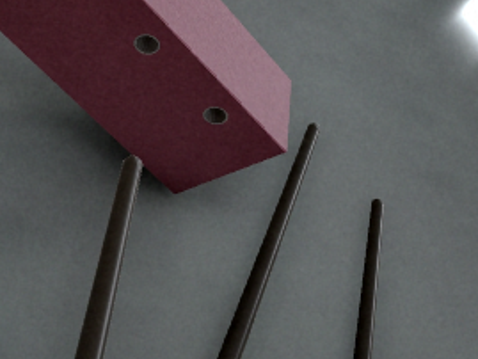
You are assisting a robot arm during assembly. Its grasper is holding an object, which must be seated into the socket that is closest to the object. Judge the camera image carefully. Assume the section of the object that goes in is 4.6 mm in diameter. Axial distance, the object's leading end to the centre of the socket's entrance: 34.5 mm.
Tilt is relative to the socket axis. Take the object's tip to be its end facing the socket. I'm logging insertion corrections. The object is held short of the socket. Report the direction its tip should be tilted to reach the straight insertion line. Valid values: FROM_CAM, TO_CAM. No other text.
TO_CAM
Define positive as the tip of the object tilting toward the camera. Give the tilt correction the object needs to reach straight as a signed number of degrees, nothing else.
4
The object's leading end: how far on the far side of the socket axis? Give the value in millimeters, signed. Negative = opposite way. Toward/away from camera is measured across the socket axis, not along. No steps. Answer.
3.3
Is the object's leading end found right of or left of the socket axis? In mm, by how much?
2.7 mm right
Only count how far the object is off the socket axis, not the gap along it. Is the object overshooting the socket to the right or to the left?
right
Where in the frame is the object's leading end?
(133, 160)
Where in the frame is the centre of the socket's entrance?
(146, 44)
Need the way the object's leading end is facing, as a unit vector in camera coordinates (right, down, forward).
[0.20, -0.67, 0.71]
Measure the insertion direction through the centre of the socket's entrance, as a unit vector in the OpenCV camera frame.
[0.20, -0.72, 0.66]
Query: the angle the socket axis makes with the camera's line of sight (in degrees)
42
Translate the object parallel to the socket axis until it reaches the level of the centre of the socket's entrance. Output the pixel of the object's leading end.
(155, 56)
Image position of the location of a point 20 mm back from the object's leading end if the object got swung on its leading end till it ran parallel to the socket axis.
(118, 232)
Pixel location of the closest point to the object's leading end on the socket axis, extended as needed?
(123, 148)
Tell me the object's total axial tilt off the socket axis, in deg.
4
